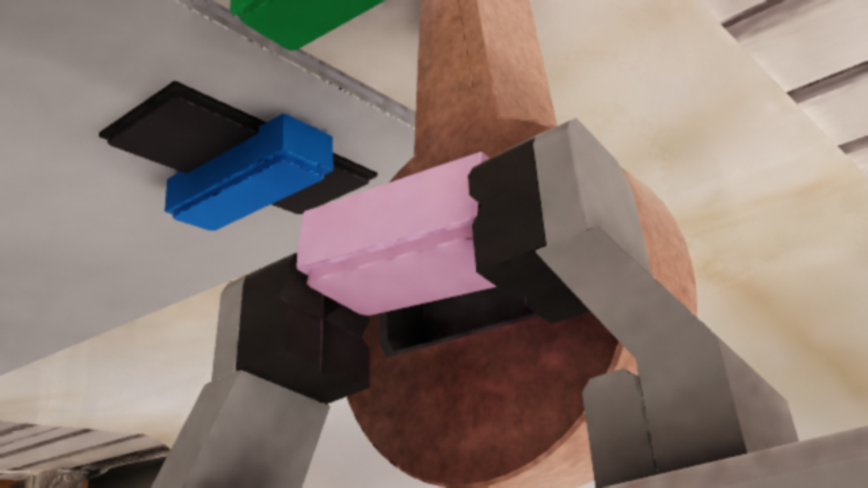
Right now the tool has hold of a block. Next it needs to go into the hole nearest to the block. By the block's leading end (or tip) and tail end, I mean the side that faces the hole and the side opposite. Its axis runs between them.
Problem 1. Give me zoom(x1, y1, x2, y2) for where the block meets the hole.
zoom(350, 58, 780, 488)
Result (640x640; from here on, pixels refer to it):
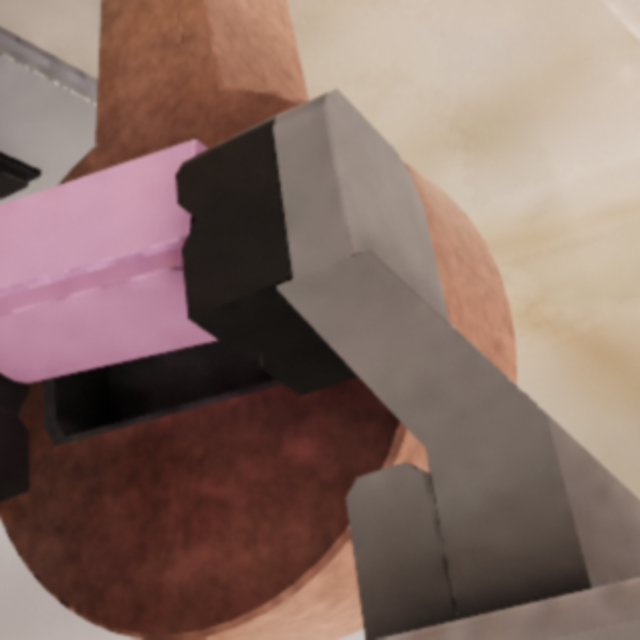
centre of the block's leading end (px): (148, 310)
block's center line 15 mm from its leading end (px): (52, 245)
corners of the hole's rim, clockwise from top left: (53, 331), (292, 248), (305, 371), (56, 439)
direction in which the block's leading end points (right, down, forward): [0.60, 0.42, 0.69]
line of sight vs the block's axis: 45 degrees
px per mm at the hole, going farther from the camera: 7.0
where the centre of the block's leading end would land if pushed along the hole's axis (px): (204, 331)
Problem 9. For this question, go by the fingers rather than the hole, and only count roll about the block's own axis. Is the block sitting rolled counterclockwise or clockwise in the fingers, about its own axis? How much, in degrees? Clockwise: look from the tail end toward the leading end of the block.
clockwise, 9 degrees
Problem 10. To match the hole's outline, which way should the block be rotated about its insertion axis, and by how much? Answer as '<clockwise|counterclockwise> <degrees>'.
counterclockwise 2
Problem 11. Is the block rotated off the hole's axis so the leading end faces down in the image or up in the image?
down
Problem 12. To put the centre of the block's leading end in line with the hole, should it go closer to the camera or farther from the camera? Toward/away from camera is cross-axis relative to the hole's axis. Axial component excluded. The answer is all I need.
farther
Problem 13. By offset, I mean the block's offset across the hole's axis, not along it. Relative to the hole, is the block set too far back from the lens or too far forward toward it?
Too far forward toward the lens, 4.0 mm.
